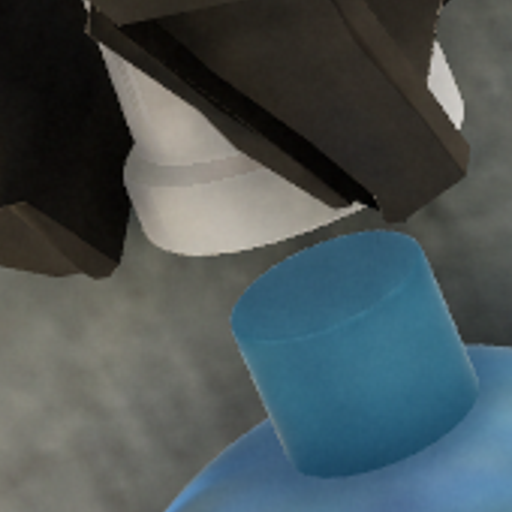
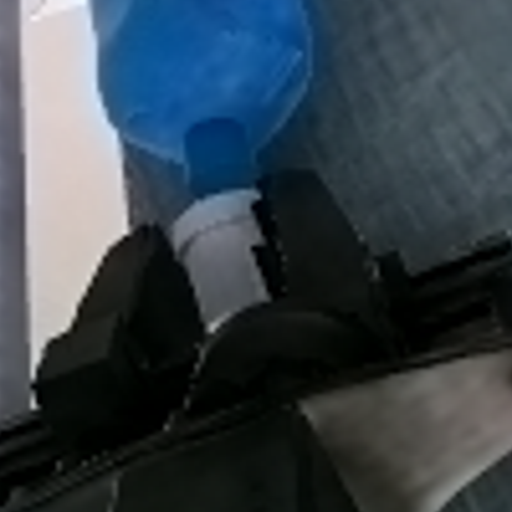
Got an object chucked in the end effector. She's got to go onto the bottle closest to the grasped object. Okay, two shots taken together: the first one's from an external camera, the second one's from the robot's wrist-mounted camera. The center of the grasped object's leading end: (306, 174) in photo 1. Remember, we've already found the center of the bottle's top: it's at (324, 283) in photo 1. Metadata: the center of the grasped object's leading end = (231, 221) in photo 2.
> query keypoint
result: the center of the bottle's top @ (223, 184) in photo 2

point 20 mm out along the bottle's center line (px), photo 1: (225, 54)
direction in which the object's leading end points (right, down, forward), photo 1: [0.35, 0.88, 0.33]
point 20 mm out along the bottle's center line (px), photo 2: (239, 264)
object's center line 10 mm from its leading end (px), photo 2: (241, 263)
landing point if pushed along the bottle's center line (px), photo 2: (225, 190)
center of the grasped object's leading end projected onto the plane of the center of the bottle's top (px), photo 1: (345, 264)
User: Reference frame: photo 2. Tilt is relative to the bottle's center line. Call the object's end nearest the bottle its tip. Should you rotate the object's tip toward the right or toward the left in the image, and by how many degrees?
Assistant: Toward the right, 3°
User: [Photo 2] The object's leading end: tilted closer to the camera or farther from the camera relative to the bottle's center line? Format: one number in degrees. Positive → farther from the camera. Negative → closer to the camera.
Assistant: -3
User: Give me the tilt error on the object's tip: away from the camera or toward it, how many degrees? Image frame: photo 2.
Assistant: Toward the camera, 3°
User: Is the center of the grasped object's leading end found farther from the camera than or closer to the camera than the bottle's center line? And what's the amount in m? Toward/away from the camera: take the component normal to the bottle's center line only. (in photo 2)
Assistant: 0.003 m farther
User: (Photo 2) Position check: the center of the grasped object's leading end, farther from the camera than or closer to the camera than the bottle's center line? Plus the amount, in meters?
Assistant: 0.003 m farther
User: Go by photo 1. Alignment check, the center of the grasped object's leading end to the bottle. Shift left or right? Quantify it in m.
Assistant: 0.002 m left
